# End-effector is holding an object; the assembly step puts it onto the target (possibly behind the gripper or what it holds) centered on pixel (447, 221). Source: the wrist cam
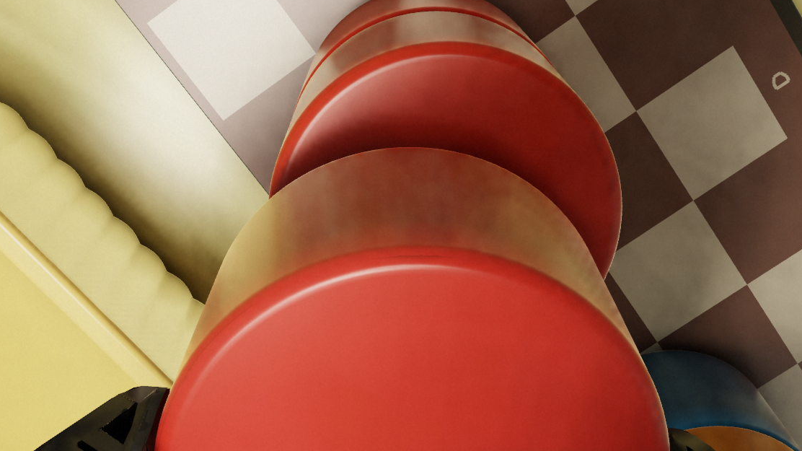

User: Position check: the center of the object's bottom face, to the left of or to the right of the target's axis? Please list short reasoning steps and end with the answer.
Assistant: Leading end at (409, 331), target at (447, 221)
Gap along the axis ≈ 17.8 mm
Pushed straight on, it lands at (406, 281)
Its miss has a component of 48.5 px left
Scale that way ≈ 6.55 px/mm
Offset = 48.5 / 6.55 = 7.4 mm
Answer: Left

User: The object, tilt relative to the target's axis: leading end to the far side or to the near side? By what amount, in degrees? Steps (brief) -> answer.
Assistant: If it were straight, the object would be seen about 26° from end-on
It's seen about 27° from end-on
Its tail end leans 27 - 26 = 1° to the far side, so its leading end points to the near side
Answer: Near side, 1°

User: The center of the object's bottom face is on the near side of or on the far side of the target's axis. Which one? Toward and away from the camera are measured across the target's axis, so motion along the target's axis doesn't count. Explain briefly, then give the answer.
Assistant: Leading end at (409, 331), target at (447, 221)
Gap along the axis ≈ 17.8 mm
Pushed straight on, it lands at (406, 281)
Its miss has a component of 54.8 px to the far side
Scale that way ≈ 6.11 px/mm
Offset = 54.8 / 6.11 = 9.0 mm
Answer: Far side

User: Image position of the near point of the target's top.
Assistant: (428, 43)

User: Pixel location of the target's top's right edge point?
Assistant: (624, 200)

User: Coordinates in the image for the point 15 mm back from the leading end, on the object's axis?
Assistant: (411, 387)

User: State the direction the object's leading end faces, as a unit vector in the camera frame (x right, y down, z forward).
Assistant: [-0.05, -0.33, 0.94]

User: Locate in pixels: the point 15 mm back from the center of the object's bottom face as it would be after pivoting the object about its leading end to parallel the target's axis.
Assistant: (412, 384)
